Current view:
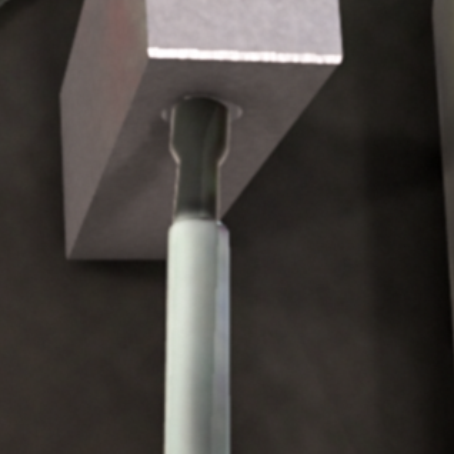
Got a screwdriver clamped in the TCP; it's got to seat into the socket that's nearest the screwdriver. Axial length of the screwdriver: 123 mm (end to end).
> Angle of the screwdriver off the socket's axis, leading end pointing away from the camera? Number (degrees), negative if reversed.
12
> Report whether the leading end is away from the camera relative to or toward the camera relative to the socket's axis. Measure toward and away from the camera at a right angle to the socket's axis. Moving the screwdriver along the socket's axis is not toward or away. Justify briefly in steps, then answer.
Leading end at (201, 108), socket at (201, 114)
Gap along the axis ≈ 1.0 mm
Pushed straight in, it lands at (200, 99)
Its miss has a component of 14.9 px toward the camera
Scale that way ≈ 3.39 px/mm
Offset = 14.9 / 3.39 = 4.4 mm
=> toward
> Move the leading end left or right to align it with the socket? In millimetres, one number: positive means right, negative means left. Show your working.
Leading end at (201, 108), socket at (201, 114)
Gap along the axis ≈ 1.0 mm
Pushed straight in, it lands at (200, 99)
Its miss has a component of 0.5 px left
Scale that way ≈ 9.47 px/mm
Offset = 0.5 / 9.47 = 0.1 mm
=> 0.1
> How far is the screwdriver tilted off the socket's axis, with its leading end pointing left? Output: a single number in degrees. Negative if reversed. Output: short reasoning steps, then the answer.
Leading end at (201, 108)
30 mm back along its center line: (198, 378)
If it were straight, that would be at (216, 393)
The difference has a component of 17.0 px left
At about 10.2 px/mm, that's 17.0 / 10.2 = 1.7 mm
Its tail end leans asin(1.7 / 30) = 3° that way, so its leading end points right
=> -3
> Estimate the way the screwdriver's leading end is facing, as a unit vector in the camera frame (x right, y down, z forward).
[0.00, -0.93, 0.36]
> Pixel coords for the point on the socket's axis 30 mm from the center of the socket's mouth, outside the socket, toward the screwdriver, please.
(217, 390)
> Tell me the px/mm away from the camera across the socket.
3.3
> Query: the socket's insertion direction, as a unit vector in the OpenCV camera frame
[-0.06, -0.99, 0.16]
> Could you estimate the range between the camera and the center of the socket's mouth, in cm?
14.5 cm
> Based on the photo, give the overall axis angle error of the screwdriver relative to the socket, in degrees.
12°
